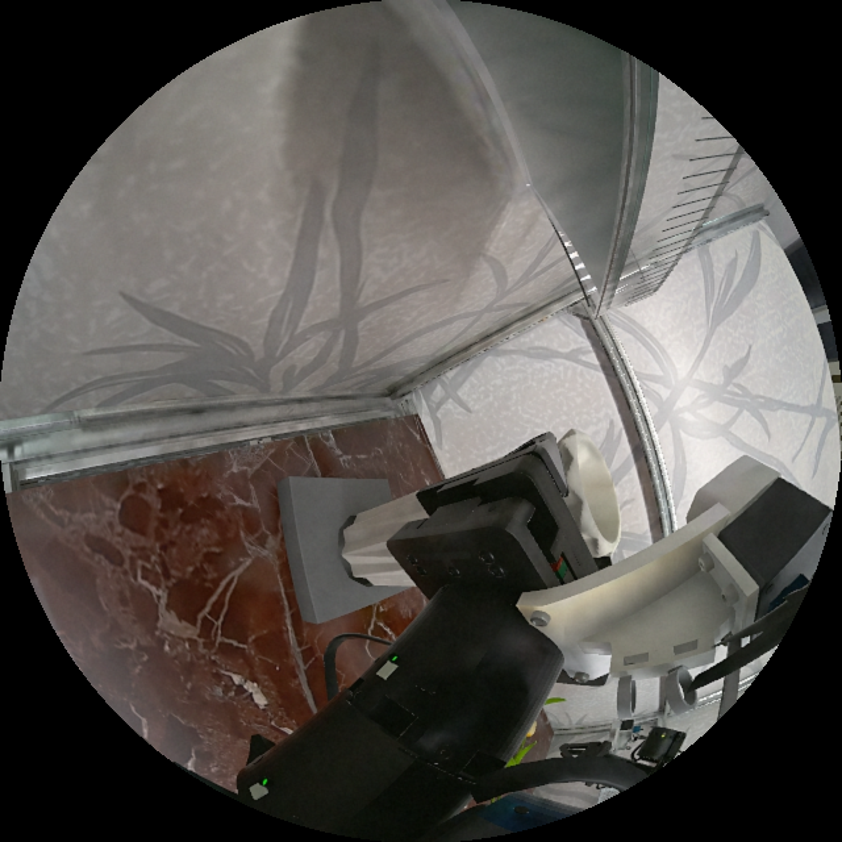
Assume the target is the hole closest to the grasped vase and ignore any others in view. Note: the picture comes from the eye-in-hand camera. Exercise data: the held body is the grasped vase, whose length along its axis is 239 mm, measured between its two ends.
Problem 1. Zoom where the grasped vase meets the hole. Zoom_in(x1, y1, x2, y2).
zoom_in(310, 350, 690, 730)
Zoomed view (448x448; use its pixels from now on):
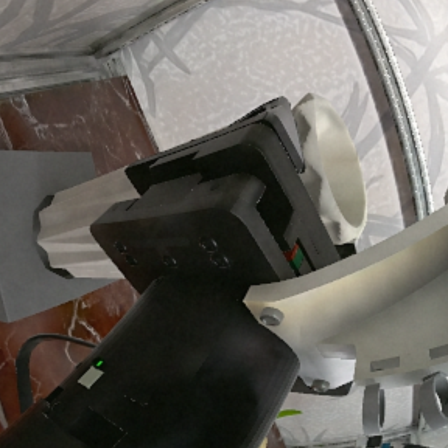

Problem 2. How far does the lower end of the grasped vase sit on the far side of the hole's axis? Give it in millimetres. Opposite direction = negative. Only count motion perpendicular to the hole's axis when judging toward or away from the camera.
-3.7

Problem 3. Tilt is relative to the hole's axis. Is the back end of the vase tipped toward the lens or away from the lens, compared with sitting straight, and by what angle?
Toward the lens, 15°

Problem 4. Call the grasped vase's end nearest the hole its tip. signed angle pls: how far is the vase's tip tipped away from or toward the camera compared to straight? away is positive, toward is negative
+15°

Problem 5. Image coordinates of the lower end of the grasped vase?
[76, 233]

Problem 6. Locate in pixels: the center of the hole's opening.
[68, 234]

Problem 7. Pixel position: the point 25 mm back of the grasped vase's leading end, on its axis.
[90, 230]

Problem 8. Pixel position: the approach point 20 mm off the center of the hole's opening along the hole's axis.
[83, 232]

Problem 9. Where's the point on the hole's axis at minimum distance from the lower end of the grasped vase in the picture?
[79, 232]

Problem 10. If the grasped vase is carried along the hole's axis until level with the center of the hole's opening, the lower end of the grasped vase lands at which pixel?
[65, 234]
